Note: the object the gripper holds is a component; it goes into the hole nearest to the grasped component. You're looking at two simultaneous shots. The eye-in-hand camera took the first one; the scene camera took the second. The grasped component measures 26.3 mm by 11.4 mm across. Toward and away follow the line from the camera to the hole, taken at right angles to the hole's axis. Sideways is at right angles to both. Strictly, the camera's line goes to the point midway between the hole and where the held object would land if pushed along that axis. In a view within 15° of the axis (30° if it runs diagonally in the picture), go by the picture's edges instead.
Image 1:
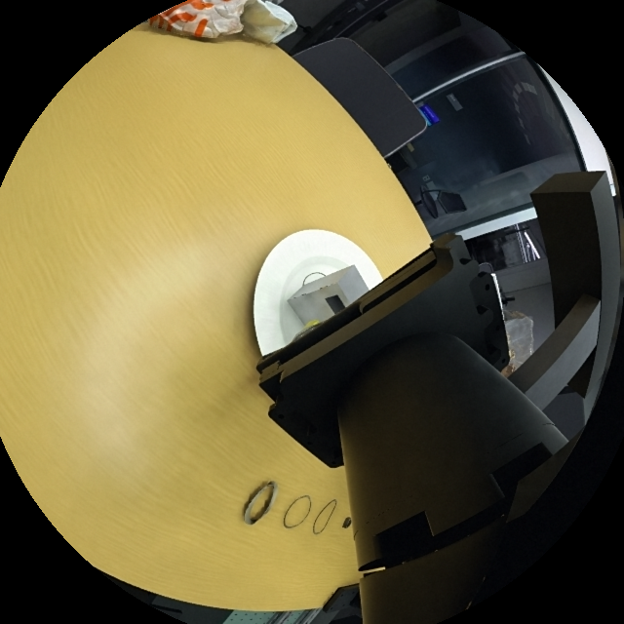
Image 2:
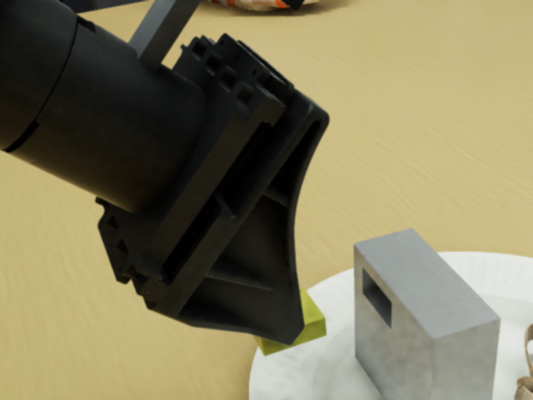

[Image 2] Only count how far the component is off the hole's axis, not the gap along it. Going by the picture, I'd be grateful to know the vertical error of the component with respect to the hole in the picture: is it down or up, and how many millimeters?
Up, 2 mm

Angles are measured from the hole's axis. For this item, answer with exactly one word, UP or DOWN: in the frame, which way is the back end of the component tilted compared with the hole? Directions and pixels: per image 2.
DOWN

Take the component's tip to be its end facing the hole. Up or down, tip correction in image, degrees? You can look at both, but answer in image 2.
Down 2°
